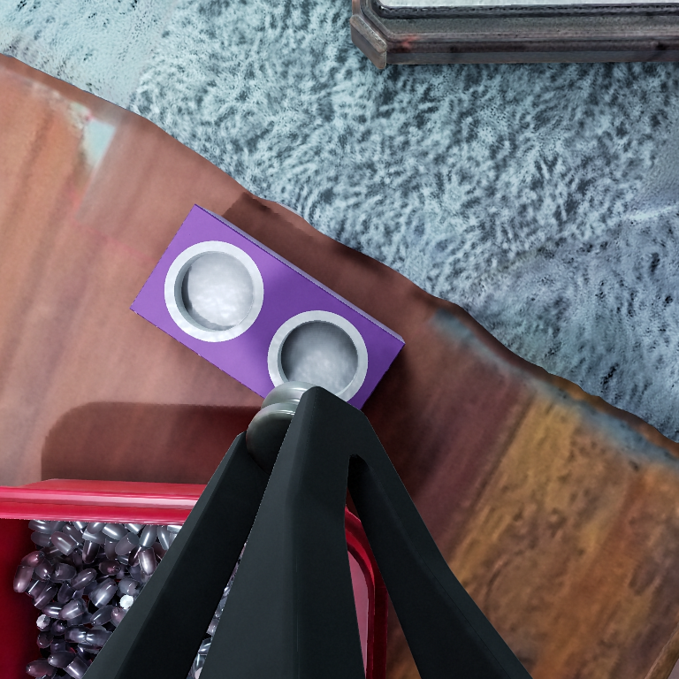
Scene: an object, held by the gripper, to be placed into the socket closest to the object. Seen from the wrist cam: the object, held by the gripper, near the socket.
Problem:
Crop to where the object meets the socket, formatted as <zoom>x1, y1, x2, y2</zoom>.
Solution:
<zoom>220, 280, 440, 500</zoom>
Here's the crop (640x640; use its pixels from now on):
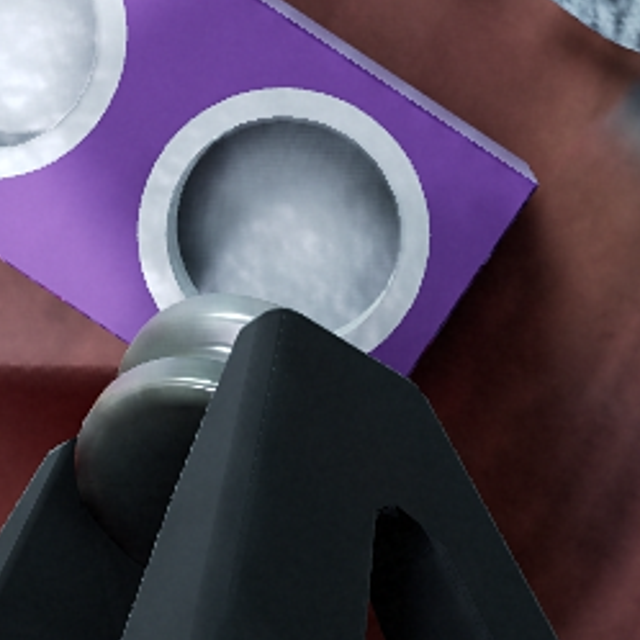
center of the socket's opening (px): (283, 234)
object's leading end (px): (243, 395)
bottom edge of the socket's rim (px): (283, 351)
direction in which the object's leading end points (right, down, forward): [0.23, -0.46, 0.86]
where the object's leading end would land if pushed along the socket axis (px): (290, 315)
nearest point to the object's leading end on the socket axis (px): (233, 291)
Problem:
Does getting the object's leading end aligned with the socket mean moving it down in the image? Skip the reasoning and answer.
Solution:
no
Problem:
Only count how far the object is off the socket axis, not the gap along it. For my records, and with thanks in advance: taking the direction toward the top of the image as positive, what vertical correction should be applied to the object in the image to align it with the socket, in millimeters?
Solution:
+7.2 mm
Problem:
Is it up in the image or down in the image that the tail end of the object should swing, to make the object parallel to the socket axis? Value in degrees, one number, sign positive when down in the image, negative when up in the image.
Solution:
-23
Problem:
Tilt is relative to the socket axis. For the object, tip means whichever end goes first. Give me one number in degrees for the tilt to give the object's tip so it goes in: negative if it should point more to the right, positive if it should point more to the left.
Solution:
+10°
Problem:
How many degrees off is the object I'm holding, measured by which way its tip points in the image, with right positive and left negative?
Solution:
10°
